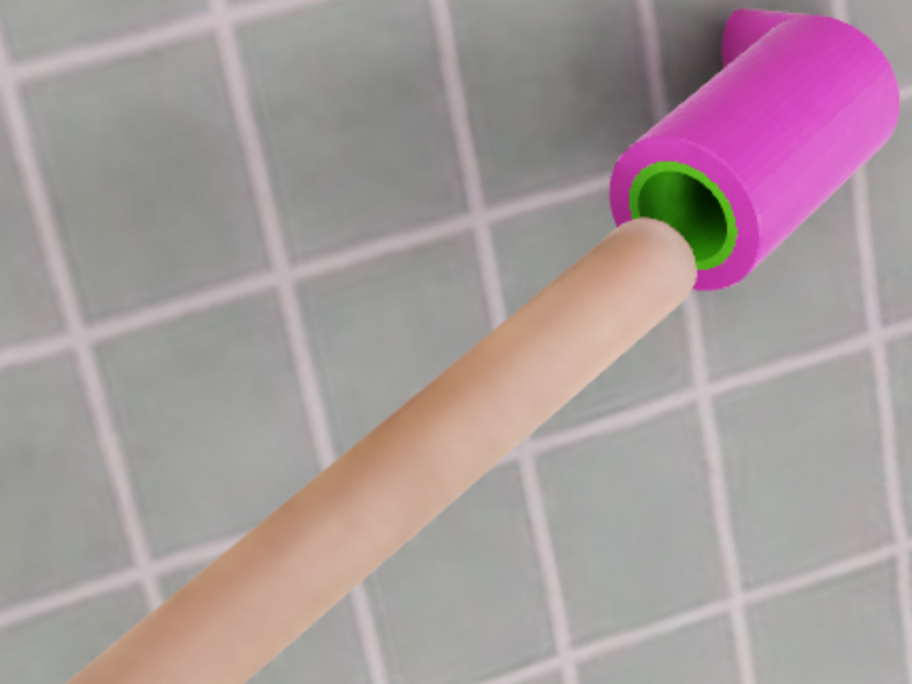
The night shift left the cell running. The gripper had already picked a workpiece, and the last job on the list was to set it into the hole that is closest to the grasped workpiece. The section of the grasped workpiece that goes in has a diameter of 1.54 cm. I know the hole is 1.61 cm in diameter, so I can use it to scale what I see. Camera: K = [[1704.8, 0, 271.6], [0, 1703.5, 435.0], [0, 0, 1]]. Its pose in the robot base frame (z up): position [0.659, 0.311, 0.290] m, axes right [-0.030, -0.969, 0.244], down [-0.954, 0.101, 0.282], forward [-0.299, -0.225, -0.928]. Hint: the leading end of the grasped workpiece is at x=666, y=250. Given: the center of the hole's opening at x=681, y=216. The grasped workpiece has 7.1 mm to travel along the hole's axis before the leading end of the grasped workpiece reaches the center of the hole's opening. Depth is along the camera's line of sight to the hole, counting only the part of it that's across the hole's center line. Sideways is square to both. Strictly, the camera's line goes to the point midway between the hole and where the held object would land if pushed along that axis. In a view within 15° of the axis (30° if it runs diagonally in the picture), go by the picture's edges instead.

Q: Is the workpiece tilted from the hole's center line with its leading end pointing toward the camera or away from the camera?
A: toward
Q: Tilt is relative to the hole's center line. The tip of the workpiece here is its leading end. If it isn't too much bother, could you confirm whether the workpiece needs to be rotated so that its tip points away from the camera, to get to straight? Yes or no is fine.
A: Yes
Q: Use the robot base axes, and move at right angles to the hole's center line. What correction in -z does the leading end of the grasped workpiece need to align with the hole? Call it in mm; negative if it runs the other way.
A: 1
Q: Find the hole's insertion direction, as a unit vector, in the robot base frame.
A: [0.35, -0.81, -0.47]
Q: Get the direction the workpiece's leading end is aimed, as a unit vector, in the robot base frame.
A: [0.40, -0.84, -0.37]
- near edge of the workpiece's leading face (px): x=687, y=231
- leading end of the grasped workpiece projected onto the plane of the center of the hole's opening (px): x=691, y=228
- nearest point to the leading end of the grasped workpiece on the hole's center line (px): x=657, y=238
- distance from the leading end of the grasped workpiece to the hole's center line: 2 mm
